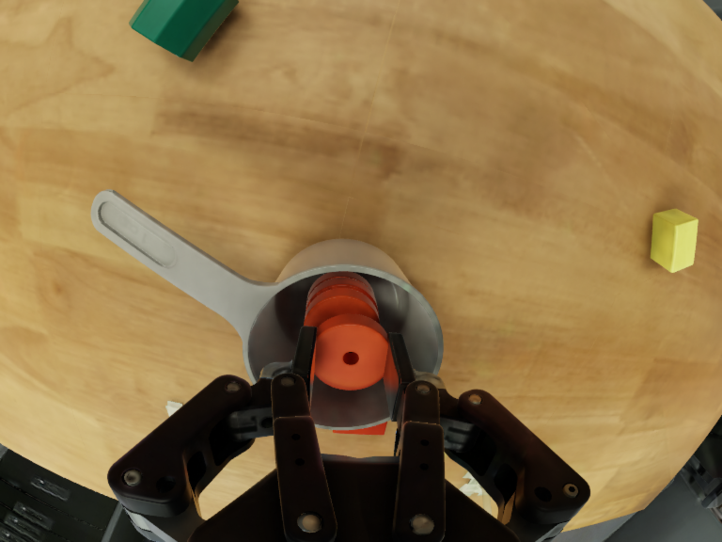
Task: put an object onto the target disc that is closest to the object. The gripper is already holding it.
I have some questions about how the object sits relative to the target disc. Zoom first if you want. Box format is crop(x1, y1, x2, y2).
crop(240, 240, 420, 420)
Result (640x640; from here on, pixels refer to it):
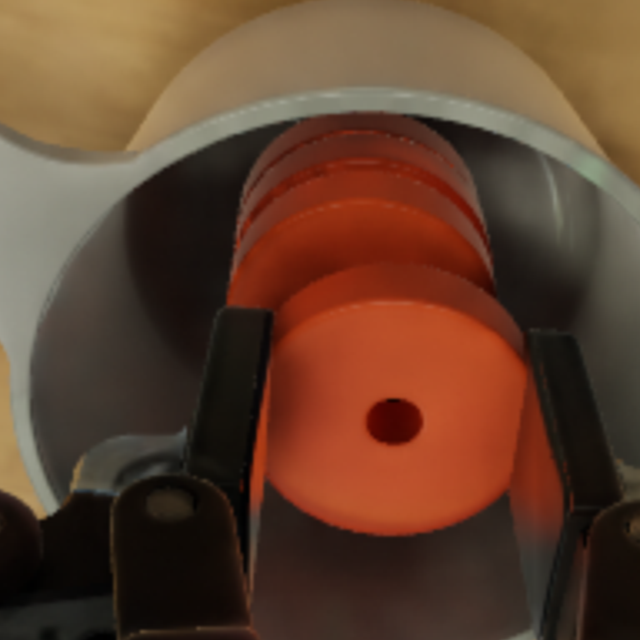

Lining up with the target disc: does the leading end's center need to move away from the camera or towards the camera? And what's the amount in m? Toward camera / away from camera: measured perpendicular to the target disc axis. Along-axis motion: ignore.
0.0047 m towards

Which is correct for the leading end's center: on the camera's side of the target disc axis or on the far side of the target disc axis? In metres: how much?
0.0047 m to the far side

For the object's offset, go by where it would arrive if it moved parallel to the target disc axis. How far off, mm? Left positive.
-3.6 mm
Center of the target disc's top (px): (362, 324)
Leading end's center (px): (392, 382)
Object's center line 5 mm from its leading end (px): (392, 404)
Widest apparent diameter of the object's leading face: 280 px
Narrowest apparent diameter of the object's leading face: 231 px
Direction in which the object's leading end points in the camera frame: [-0.04, -0.38, 0.92]
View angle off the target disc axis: 31°
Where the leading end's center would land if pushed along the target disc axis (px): (390, 352)
